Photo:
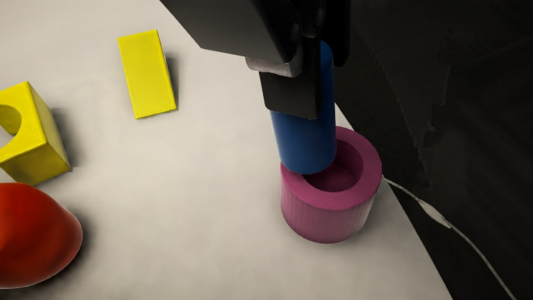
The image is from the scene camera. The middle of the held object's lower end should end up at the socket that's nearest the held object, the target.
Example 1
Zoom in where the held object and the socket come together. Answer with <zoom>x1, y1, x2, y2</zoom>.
<zoom>220, 70, 390, 240</zoom>
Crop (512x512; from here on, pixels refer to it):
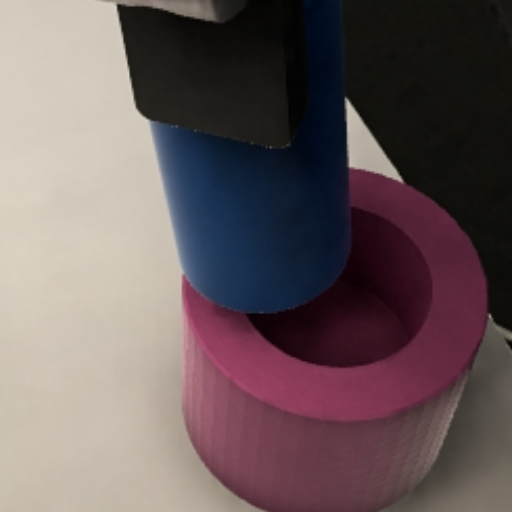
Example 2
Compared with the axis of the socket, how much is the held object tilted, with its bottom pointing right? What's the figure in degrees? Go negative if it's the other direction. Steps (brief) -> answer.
Bottom at x=264, y=245
20 mm back along its center line: x=255, y=166
If it were straight, that would be at x=271, y=171
The difference has a component of 17.3 px left
At about 6.41 px/mm, that's 17.3 / 6.41 = 2.7 mm
Its rear end leans asin(2.7 / 20) = 8° that way, so its bottom points right
So: 8
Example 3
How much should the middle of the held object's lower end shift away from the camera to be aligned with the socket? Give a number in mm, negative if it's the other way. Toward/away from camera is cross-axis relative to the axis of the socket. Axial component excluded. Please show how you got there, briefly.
Bottom at x=264, y=245, socket at x=334, y=282
Gap along the axis ≈ 7.3 mm
Pushed straight in, it lands at x=261, y=269
Its miss has a component of 2.2 px farther from the camera
Scale that way ≈ 4.78 px/mm
Offset = 2.2 / 4.78 = 0.5 mm
So: -0.5
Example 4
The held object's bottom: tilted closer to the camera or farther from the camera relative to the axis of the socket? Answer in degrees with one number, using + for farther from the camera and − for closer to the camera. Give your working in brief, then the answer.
Bottom at x=264, y=245
20 mm back along its center line: x=255, y=166
If it were straight, that would be at x=271, y=171
The difference has a component of 4.1 px farther from the camera
At about 5.0 px/mm, that's 4.1 / 5.0 = 0.8 mm
Its rear end leans asin(0.8 / 20) = 2° that way, so its bottom points closer to the camera
So: -2
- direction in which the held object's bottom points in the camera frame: [0.15, 0.63, 0.77]
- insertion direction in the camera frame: [0.02, 0.58, 0.81]
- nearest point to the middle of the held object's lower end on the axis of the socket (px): x=339, y=258
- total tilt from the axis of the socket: 8 degrees
